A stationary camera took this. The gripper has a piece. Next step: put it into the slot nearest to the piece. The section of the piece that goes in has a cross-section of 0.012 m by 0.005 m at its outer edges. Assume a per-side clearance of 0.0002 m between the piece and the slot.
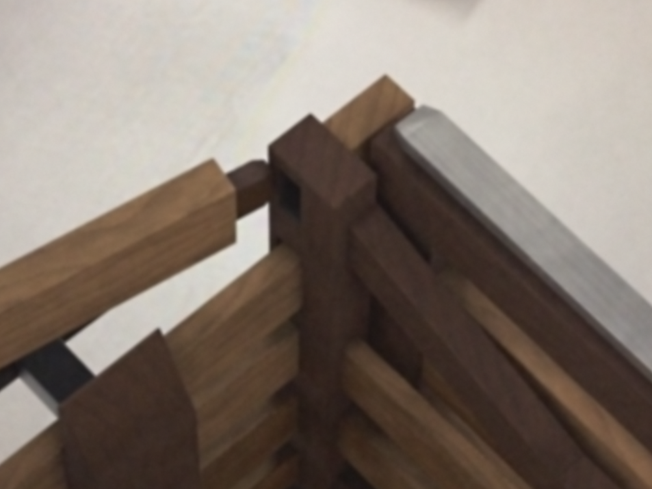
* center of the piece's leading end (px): (268, 177)
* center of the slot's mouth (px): (289, 197)
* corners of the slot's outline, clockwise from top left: (280, 169), (299, 188), (298, 223), (280, 205)
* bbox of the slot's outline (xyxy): [280, 169, 299, 223]
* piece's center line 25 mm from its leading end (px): (162, 233)
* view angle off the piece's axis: 75°
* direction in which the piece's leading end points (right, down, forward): [0.85, -0.45, 0.26]
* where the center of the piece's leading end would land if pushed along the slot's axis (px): (271, 175)

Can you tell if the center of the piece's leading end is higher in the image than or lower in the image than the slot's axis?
higher

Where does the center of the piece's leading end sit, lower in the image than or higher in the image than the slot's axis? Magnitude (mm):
5.7 mm higher

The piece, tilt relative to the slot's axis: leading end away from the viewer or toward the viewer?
toward

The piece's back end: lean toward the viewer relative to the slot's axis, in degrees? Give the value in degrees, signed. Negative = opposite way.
-4

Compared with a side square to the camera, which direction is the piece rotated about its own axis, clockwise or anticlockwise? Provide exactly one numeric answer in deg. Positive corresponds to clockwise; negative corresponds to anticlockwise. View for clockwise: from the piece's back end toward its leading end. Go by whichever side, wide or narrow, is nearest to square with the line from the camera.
-27
